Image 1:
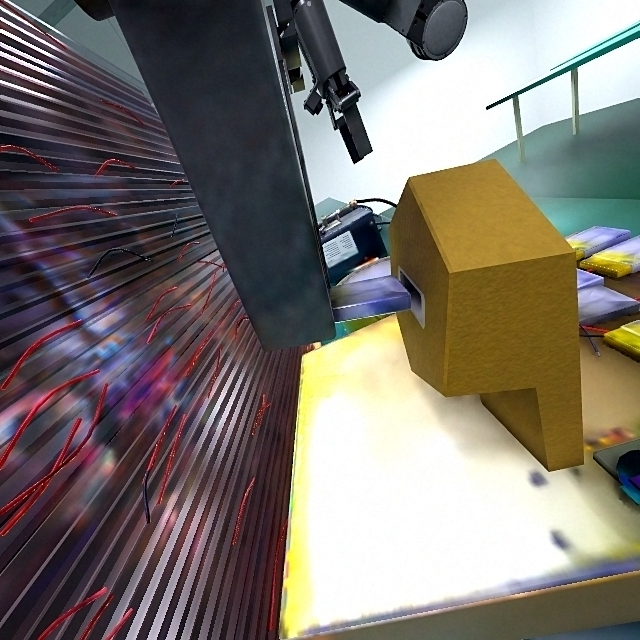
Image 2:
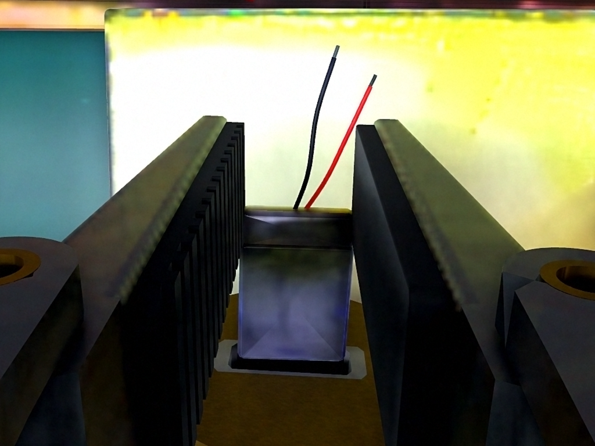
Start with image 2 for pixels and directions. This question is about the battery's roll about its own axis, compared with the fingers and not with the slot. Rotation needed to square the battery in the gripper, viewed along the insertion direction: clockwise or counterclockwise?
Clockwise
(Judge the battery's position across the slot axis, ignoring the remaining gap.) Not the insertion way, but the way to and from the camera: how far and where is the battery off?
2 mm too close to the camera
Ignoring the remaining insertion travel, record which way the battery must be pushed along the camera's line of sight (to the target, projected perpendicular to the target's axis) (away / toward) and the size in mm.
Away, 2 mm
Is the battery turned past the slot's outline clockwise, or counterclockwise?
counterclockwise
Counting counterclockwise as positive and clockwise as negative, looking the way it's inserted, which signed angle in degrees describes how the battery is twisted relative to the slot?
2°
